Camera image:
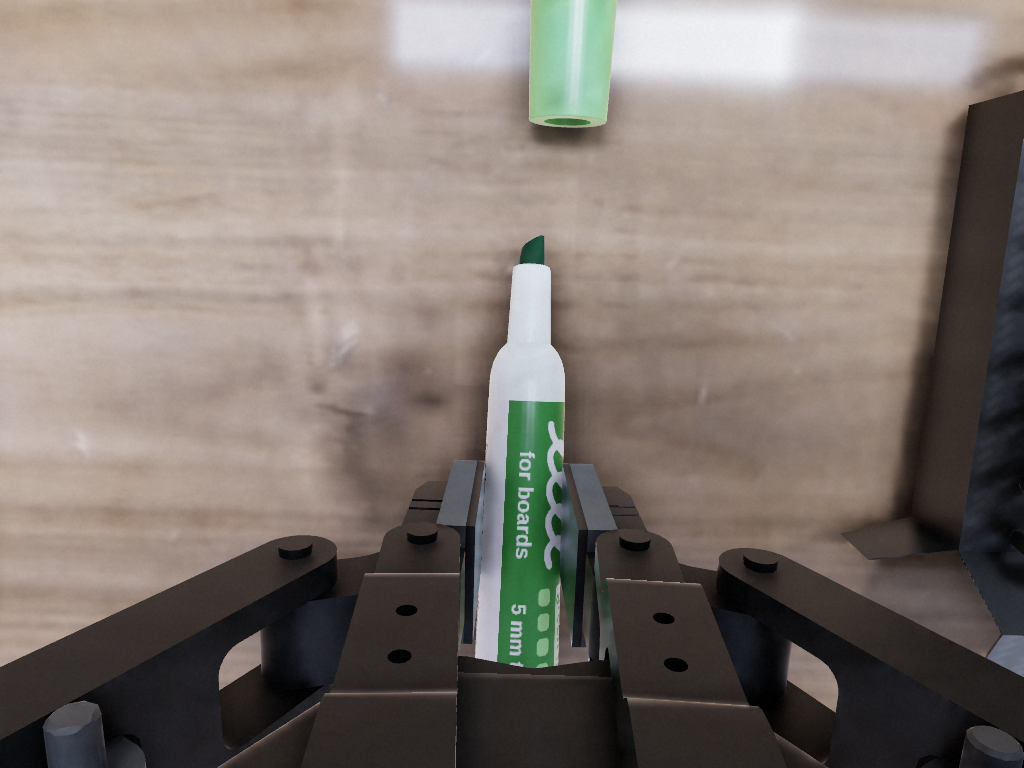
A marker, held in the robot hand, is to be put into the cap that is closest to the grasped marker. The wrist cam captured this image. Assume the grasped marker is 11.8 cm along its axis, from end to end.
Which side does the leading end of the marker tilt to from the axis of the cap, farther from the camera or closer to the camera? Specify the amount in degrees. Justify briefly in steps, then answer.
If it were straight, the marker would be seen about 90° from end-on
It's seen about 78° from end-on
Its back end leans 90 - 78 = 12° closer to the camera, so its leading end points farther from the camera
Answer: 12° farther

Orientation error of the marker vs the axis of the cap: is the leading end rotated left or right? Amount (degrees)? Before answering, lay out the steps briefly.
Leading end at [537, 235]
50 mm back along its center line: [527, 470]
If it were straight, that would be at [526, 460]
The difference has a component of 2.3 px right
At about 4.56 px/mm, that's 2.3 / 4.56 = 0.5 mm
Its back end leans asin(0.5 / 50) = 1° that way, so its leading end points left
Answer: 1° left
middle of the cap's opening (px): [567, 121]
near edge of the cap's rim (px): [568, 118]
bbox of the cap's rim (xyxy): [544, 118, 590, 125]
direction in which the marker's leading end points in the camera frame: [0.04, -1.00, 0.01]
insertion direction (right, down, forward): [0.04, -0.98, -0.20]

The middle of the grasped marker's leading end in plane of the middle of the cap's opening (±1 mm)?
no
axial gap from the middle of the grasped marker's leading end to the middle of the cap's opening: 22.8 mm
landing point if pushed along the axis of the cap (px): [542, 122]
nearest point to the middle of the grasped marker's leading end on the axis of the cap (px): [561, 236]
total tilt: 12°
